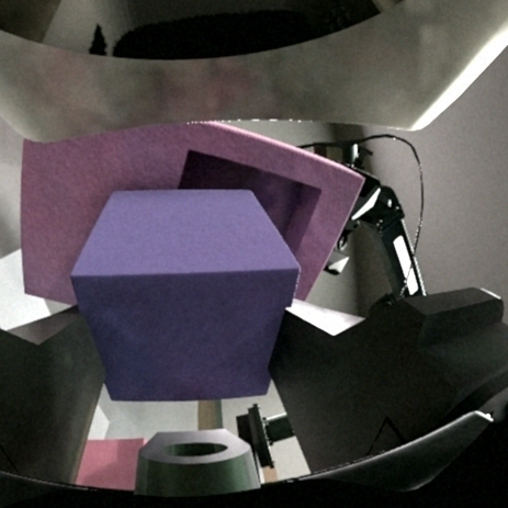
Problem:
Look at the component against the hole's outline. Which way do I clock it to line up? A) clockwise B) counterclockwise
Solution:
A
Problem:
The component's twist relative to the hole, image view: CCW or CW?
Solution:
CCW
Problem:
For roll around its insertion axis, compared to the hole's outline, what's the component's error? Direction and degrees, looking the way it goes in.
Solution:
Counterclockwise 14°
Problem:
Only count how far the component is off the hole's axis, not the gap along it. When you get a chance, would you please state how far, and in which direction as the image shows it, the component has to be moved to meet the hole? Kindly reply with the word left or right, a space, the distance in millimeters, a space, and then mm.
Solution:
right 26.3 mm
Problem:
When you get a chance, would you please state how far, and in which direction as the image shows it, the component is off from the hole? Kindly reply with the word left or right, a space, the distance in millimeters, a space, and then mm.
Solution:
left 26.3 mm
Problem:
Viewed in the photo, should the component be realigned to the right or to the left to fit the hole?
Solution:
Right
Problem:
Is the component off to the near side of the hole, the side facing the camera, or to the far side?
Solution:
far
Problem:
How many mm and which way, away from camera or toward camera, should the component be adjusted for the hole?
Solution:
2.0 mm toward the camera.
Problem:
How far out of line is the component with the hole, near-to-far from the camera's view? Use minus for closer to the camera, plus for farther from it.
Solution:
+2.0 mm
